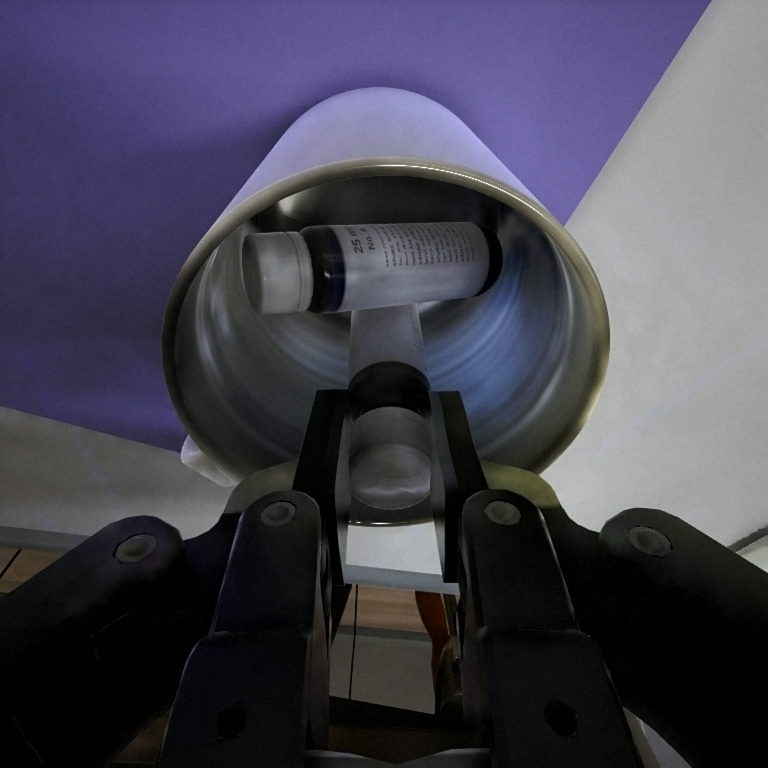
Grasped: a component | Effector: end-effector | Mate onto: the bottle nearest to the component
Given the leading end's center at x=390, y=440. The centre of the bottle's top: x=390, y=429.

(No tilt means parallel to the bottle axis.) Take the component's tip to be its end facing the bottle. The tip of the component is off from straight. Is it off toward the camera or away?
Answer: away
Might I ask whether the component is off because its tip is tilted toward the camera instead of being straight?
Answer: No
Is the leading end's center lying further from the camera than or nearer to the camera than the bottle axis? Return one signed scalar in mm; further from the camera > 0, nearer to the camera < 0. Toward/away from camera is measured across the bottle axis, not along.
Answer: -1.5
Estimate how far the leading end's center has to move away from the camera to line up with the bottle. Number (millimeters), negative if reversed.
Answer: 1.5
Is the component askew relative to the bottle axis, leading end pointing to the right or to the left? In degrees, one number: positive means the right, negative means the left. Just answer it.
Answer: 1
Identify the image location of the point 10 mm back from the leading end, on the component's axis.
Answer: x=391, y=468
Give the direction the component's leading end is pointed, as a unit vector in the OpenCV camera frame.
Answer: [0.00, -0.56, 0.83]
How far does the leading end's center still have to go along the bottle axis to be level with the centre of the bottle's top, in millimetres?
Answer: 5.5 mm
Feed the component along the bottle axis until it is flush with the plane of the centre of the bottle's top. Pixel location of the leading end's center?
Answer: x=389, y=425
